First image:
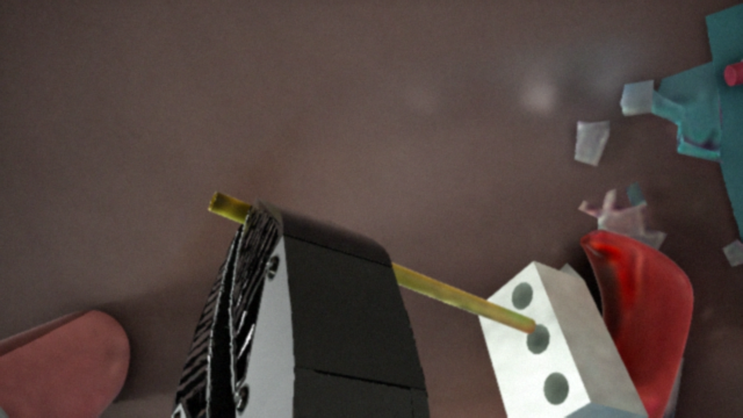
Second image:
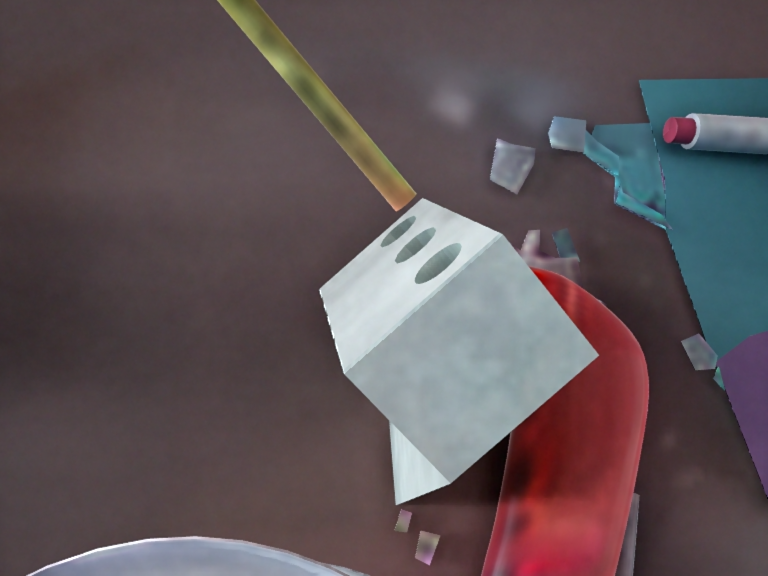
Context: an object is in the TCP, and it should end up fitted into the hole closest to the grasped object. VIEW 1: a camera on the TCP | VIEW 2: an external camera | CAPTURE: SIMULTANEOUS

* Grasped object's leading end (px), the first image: [530, 326]
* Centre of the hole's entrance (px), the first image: [537, 339]
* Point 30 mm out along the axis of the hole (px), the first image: [479, 321]
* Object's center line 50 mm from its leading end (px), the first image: [424, 284]
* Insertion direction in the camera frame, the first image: [0.84, 0.32, 0.45]
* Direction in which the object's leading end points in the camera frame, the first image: [0.84, 0.37, 0.40]
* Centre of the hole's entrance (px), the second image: [415, 245]
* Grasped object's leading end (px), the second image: [406, 202]
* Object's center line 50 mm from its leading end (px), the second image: [249, 14]
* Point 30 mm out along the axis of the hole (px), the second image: [325, 140]
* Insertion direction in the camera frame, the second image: [0.64, 0.71, 0.28]
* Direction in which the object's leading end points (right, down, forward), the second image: [0.64, 0.73, 0.22]
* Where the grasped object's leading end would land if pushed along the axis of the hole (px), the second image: [430, 231]
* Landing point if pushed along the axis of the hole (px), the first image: [545, 331]

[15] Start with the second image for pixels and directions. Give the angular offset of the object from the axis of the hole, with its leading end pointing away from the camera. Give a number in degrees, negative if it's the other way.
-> -4

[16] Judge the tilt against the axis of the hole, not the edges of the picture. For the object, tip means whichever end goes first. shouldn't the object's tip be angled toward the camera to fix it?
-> no

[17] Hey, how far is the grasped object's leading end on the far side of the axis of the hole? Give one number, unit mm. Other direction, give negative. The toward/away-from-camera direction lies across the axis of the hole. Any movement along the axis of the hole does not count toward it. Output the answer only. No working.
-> +1.0

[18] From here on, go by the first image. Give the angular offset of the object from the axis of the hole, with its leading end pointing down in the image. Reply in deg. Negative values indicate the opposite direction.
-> +3

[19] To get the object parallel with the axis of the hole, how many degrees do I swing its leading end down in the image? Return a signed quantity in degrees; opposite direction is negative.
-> -3
